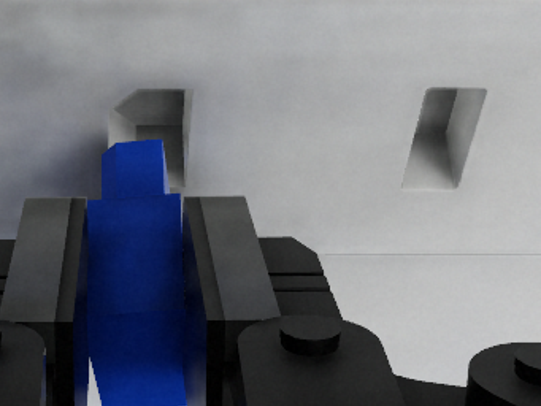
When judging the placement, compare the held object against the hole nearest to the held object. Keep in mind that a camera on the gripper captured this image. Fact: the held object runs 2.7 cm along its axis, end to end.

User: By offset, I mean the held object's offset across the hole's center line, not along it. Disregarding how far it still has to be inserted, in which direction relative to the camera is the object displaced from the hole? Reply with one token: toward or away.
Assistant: away

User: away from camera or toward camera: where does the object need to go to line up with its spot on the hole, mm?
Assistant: toward camera, 3.7 mm

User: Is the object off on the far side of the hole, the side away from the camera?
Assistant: Yes

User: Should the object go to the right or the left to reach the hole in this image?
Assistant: The right
